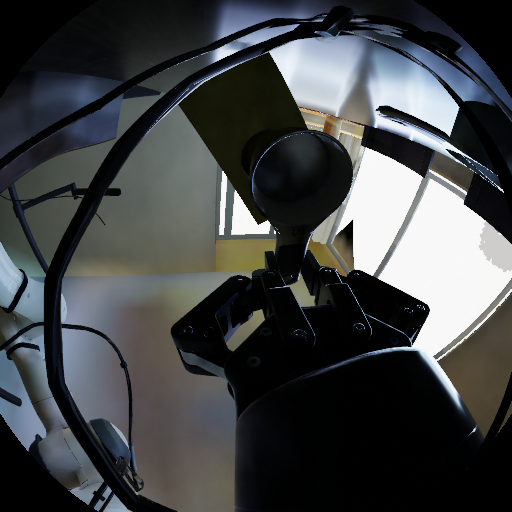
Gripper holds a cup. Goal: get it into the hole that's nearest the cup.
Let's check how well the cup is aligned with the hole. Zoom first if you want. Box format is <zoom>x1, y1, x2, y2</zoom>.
<zoom>200, 70, 360, 230</zoom>
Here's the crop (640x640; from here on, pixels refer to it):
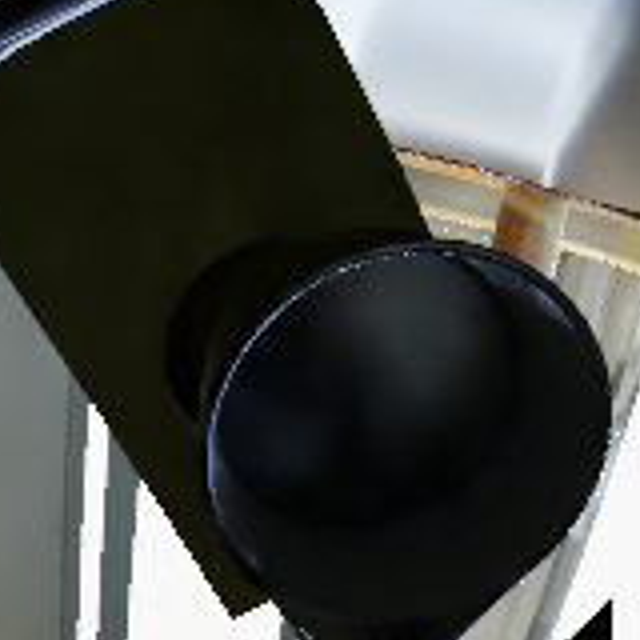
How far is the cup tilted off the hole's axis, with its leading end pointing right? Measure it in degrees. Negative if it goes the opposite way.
0
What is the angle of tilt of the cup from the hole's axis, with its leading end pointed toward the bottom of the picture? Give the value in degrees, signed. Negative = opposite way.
-5
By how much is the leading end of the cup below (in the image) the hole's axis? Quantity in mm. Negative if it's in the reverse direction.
-12.1
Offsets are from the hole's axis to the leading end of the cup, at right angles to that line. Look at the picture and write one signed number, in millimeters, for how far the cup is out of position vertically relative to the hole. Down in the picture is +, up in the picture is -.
-12.1 mm
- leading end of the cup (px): (367, 385)
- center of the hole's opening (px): (292, 358)
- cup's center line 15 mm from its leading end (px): (393, 420)
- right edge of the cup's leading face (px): (516, 390)
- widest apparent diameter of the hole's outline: 251 px
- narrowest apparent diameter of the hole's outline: 236 px
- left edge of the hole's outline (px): (163, 361)
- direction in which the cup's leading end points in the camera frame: [-0.13, -0.72, 0.69]
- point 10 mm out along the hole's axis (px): (300, 368)
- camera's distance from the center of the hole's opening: 21.2 cm
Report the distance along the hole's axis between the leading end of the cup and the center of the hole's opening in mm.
Hard to tell at this size: probably 57 to 79 mm. A closer look would help.
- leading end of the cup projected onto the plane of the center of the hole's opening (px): (291, 311)
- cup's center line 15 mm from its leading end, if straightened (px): (393, 412)
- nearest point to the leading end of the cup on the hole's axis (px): (365, 449)
